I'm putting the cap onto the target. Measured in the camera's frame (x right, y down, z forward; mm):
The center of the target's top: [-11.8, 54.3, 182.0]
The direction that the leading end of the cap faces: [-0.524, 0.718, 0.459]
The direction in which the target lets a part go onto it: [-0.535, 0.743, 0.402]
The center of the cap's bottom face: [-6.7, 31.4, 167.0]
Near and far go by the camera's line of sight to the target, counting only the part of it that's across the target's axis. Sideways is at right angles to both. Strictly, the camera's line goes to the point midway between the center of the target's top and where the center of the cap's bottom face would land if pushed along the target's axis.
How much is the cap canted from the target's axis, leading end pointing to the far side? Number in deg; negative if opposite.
3.6
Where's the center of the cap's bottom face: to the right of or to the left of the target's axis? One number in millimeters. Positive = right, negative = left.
-9
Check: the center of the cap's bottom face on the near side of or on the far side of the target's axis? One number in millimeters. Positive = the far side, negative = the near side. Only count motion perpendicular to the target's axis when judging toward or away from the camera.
-6
